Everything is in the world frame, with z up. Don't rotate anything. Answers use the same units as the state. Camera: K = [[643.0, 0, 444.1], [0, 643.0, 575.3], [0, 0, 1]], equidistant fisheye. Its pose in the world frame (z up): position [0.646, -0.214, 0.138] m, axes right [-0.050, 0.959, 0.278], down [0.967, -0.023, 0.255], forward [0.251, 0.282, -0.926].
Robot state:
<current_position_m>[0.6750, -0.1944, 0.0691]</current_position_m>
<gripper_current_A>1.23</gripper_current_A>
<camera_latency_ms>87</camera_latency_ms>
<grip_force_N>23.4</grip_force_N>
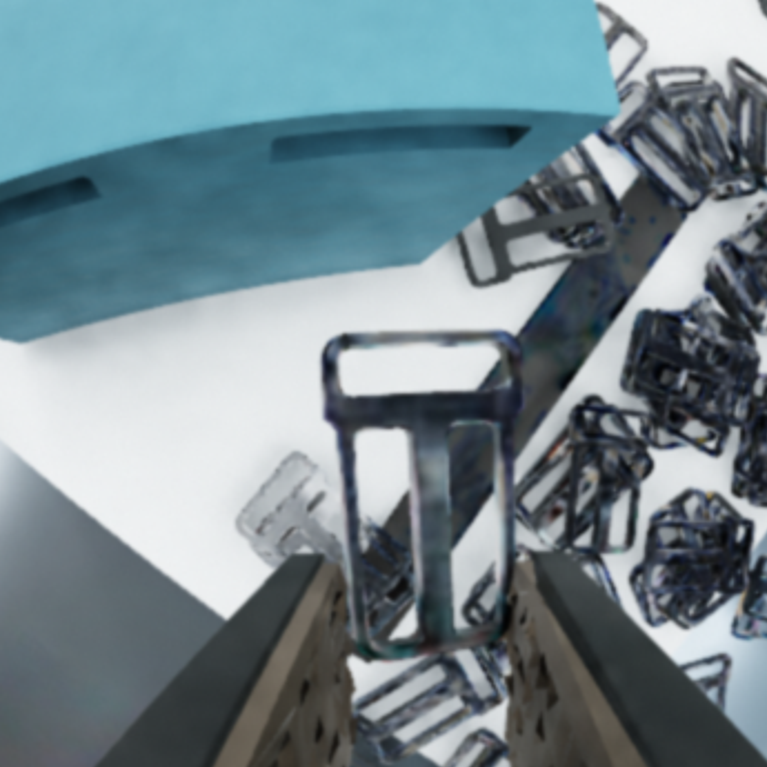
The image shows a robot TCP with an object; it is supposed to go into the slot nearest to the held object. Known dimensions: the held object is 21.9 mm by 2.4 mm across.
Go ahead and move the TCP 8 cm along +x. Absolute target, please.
[0.7550, -0.1944, 0.0691]
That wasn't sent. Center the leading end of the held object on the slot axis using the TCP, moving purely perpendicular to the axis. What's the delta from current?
[0.0000, -0.0001, 0.0033]
